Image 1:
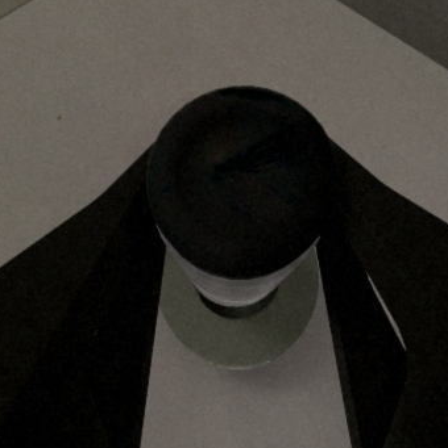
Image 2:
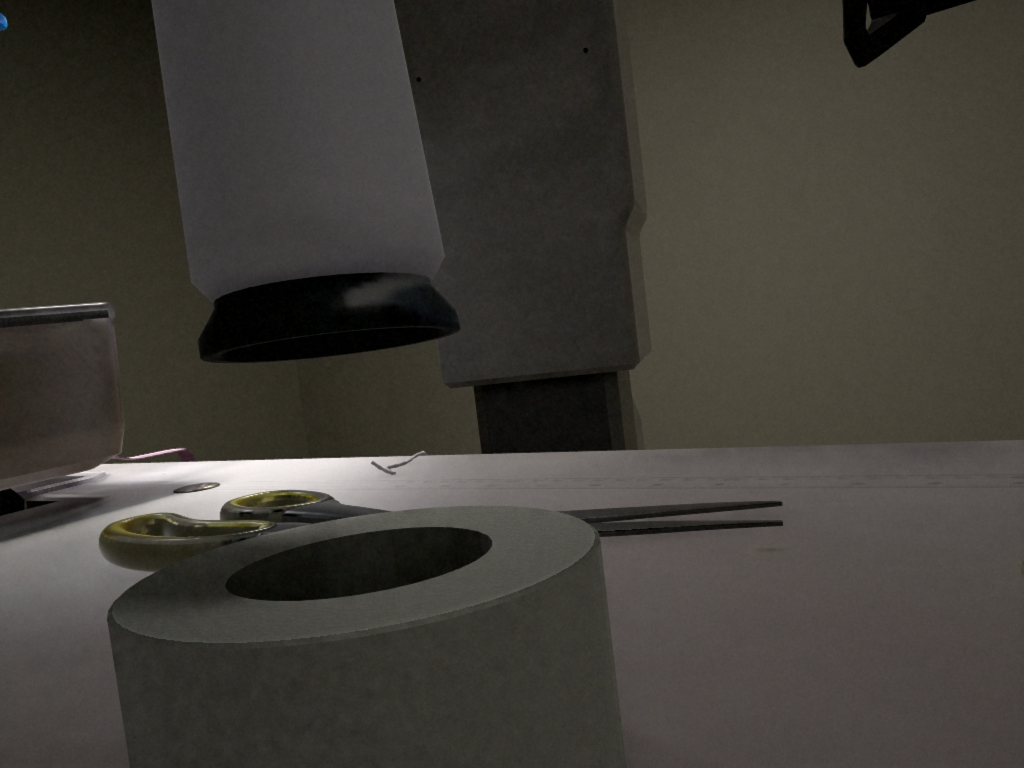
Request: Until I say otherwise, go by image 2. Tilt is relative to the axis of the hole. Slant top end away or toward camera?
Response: toward

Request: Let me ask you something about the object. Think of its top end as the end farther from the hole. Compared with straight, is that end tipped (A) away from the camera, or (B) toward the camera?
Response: A

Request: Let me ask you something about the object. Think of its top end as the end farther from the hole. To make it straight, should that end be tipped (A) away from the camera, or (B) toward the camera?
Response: B
